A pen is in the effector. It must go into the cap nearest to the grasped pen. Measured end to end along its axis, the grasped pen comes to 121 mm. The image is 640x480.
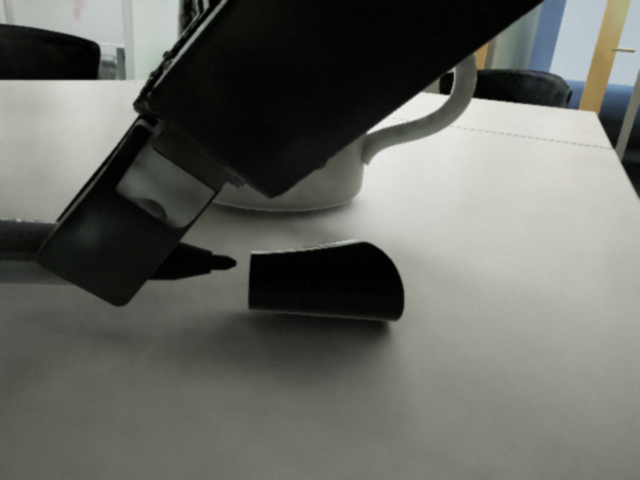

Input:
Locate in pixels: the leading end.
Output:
x=236, y=263
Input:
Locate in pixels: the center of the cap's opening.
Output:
x=250, y=280
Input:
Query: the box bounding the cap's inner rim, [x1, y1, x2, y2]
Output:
[248, 255, 252, 306]
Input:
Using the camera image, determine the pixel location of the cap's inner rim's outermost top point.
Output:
x=251, y=254
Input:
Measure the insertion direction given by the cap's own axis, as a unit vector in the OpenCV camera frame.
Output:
[1.00, 0.04, 0.09]
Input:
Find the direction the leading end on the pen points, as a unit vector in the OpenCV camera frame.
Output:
[0.95, 0.07, 0.31]
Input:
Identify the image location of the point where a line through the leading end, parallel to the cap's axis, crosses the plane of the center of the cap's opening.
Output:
x=251, y=263
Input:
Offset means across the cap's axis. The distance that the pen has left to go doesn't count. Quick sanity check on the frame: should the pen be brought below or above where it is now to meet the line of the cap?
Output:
Below
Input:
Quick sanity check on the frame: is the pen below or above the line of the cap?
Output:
Above
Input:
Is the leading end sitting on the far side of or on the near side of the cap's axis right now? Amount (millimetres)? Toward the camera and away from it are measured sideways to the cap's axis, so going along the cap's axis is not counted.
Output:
Can't tell exactly from this view: somewhere between 9.0 mm to the near side and 12.0 mm to the far side. I'd look again from closer, or from another side.
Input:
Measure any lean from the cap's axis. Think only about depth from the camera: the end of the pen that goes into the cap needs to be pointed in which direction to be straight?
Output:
Toward the camera
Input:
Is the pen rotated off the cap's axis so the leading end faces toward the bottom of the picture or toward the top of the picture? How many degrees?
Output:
1 deg down
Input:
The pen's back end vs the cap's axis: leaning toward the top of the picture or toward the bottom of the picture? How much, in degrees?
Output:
1 deg up
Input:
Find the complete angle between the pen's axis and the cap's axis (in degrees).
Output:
13
